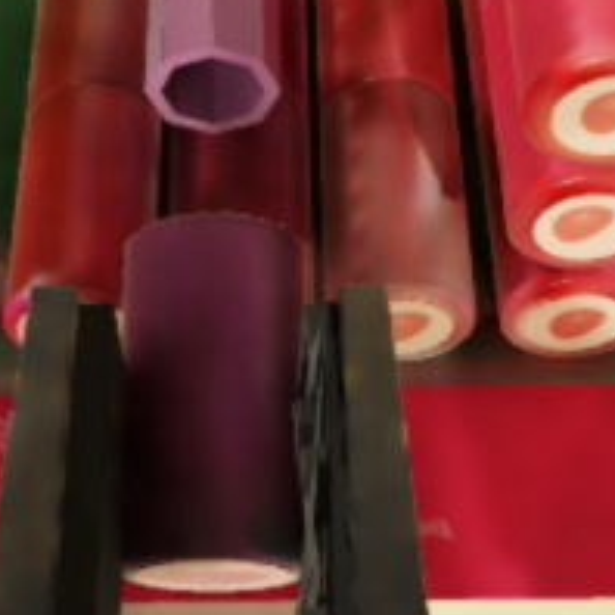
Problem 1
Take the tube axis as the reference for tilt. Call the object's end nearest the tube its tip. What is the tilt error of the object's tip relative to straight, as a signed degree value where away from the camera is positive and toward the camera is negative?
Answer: -12°
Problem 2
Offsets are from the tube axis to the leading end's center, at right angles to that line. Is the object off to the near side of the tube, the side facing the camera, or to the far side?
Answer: far
